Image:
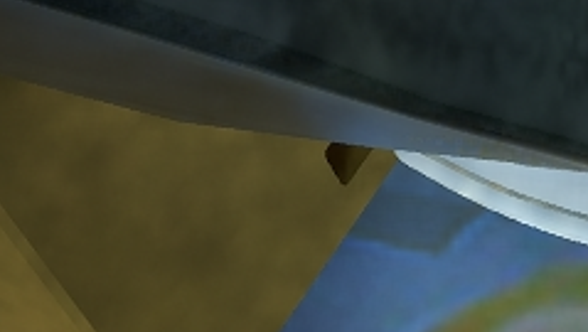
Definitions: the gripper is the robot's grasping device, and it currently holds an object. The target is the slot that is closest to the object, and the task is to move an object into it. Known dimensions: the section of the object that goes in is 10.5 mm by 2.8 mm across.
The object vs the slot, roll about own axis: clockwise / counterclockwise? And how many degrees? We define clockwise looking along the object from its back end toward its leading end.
25° counterclockwise

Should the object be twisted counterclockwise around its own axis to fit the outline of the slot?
no

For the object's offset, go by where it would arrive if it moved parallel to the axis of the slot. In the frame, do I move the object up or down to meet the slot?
up

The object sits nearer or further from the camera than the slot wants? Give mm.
Further, 1.1 mm.

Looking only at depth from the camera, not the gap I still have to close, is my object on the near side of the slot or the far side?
It's on the far side.
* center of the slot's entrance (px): [373, 115]
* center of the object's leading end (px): [403, 139]
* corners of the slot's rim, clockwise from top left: [401, 43], [421, 79], [344, 189], [322, 153]
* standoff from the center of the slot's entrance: 2.2 mm
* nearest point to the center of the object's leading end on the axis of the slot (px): [396, 118]
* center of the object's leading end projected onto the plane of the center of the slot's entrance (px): [379, 136]
